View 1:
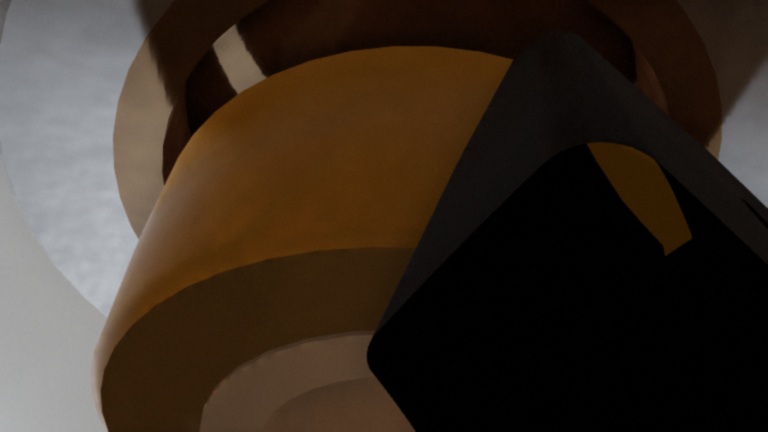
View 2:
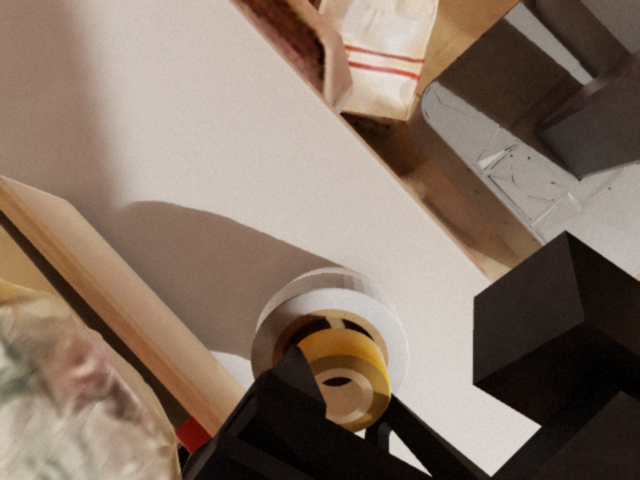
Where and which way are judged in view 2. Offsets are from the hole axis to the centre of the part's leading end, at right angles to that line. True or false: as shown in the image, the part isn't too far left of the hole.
True
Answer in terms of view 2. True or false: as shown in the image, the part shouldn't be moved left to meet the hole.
False
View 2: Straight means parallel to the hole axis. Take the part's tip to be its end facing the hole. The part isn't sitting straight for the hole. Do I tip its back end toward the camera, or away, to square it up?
Toward
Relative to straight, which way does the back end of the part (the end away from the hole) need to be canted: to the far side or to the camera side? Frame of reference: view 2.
Camera side
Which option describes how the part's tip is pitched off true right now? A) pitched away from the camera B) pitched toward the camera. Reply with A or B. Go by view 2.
B
